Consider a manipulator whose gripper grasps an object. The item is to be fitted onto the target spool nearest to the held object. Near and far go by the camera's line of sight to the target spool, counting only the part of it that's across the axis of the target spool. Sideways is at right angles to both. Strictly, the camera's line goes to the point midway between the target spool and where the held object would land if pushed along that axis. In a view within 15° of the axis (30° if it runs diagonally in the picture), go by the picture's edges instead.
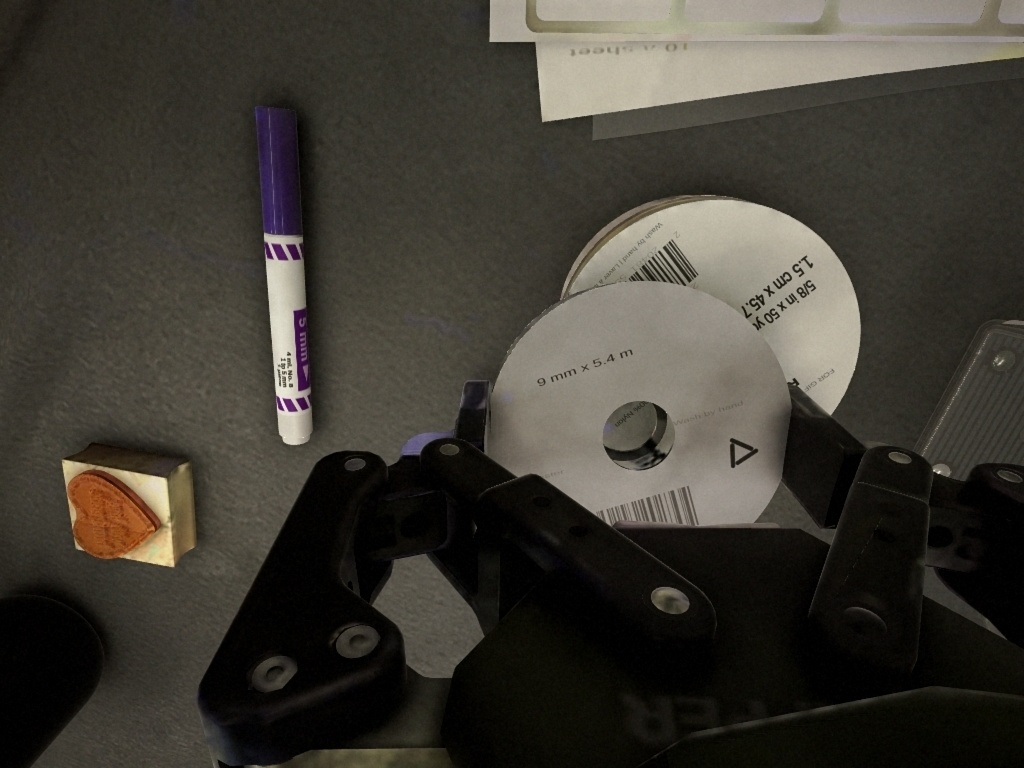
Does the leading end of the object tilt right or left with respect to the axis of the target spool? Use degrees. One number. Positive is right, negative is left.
-9
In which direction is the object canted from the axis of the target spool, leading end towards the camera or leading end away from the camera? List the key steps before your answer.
If it were straight, the object would be seen about 25° from end-on
It's seen about 18° from end-on
Its back end leans 25 - 18 = 7° towards the camera, so its leading end points away from the camera
So: Away
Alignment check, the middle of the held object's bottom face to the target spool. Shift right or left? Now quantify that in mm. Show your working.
Leading end at (624, 419), target spool at (702, 356)
Gap along the axis ≈ 25.4 mm
Pushed straight on, it lands at (616, 389)
Its miss has a component of 91.7 px left
Scale that way ≈ 3.02 px/mm
Offset = 91.7 / 3.02 = 30.4 mm
So: Right, 30.4 mm
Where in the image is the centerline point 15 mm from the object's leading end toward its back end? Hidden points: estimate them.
(634, 433)
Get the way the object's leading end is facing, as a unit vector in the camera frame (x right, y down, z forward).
[0.00, -0.19, 0.98]
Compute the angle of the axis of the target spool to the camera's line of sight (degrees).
22°
